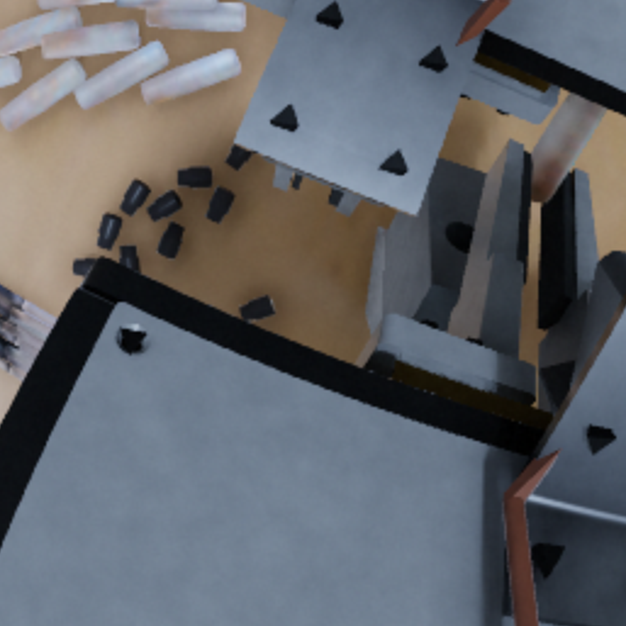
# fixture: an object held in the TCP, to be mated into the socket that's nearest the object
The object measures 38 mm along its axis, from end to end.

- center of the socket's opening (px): (465, 238)
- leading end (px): (530, 193)
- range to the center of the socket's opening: 20.5 cm
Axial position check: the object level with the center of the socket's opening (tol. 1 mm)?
no
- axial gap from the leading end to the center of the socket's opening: 22.5 mm
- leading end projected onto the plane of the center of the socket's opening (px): (492, 254)
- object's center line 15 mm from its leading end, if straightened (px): (557, 148)
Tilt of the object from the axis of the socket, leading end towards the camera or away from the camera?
towards
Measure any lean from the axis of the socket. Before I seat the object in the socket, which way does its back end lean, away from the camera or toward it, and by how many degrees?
Away from the camera, by 7 degrees.
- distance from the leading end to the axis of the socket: 8.5 mm
